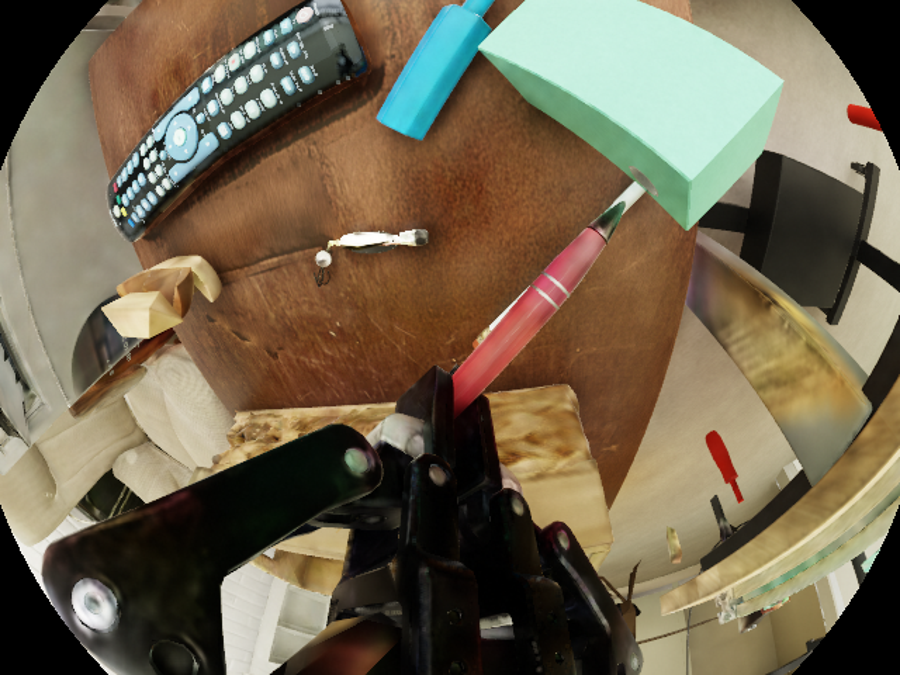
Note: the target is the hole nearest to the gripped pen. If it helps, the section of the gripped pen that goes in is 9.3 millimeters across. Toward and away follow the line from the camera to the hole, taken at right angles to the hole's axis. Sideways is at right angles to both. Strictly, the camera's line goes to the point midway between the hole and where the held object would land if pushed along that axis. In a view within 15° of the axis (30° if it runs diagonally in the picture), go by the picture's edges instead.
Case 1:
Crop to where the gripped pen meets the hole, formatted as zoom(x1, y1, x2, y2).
zoom(550, 130, 710, 290)
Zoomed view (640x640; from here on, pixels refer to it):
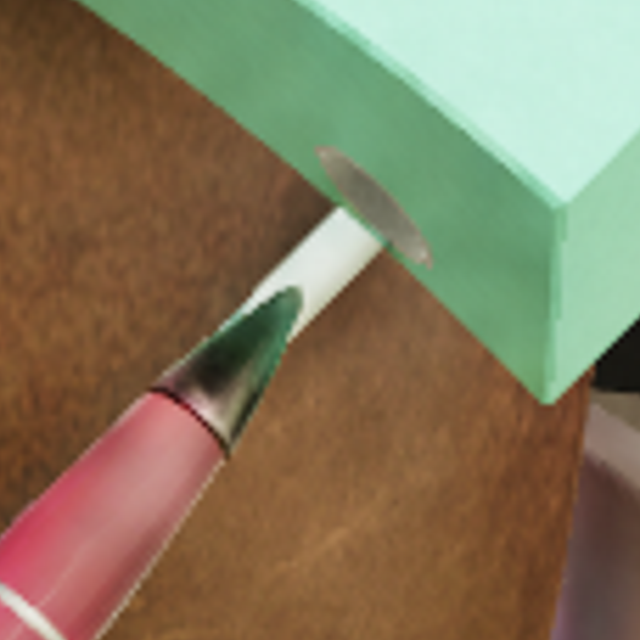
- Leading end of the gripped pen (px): (303, 283)
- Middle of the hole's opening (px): (374, 205)
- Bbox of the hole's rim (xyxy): [322, 150, 426, 259]
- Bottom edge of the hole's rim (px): (424, 258)
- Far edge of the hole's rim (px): (363, 215)
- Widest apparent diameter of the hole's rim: 147 px
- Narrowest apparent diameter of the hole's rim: 31 px
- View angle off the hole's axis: 76°
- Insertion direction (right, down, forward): [0.62, -0.61, -0.49]
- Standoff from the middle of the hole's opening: 10 mm
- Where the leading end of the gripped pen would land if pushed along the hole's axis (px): (387, 200)
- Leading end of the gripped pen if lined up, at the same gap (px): (293, 284)
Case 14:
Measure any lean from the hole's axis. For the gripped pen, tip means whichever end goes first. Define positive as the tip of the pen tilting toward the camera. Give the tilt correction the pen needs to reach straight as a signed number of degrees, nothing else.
18
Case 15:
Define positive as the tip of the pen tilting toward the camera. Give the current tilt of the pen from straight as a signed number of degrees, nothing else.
-18
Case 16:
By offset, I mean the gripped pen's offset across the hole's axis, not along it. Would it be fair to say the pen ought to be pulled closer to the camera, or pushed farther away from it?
pushed
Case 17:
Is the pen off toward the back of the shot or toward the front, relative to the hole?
Toward the front
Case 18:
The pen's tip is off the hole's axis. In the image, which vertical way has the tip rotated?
Up
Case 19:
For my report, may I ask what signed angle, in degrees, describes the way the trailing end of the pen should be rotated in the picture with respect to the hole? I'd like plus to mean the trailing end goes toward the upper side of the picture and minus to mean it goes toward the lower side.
+5°
